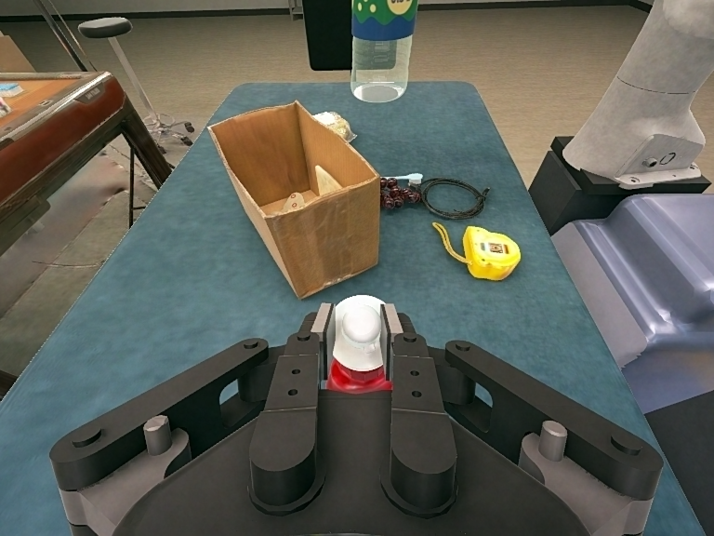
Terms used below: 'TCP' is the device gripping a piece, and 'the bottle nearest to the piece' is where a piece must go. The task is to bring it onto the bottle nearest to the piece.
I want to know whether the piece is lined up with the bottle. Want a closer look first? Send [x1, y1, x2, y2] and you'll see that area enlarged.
[270, 220, 450, 400]
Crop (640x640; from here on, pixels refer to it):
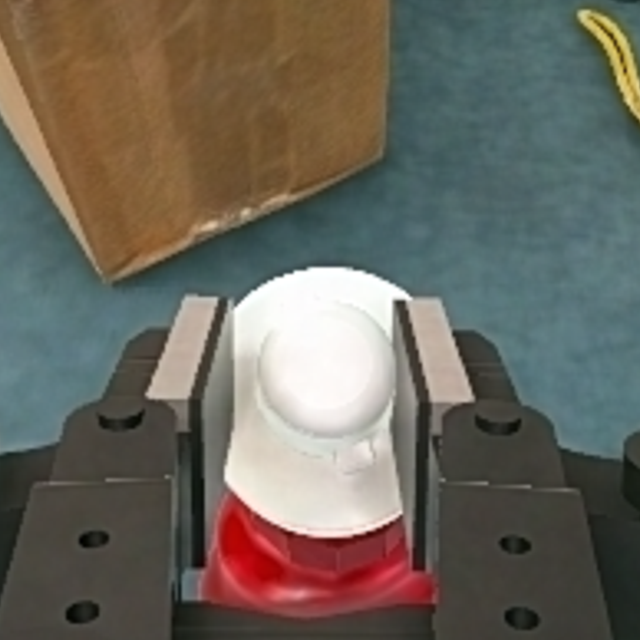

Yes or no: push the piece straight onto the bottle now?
No. Swing the piece's tail end 16.4° further from the camera, pivoting on its bottom. Shift the piece 4 mm further from the camera. Then slide it straight on.
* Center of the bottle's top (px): (332, 455)
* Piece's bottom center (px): (329, 408)
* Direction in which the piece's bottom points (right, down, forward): [0.03, 0.39, 0.92]
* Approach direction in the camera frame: [0.03, 0.63, 0.78]
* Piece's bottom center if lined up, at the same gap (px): (330, 387)
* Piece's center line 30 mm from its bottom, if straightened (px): (327, 317)
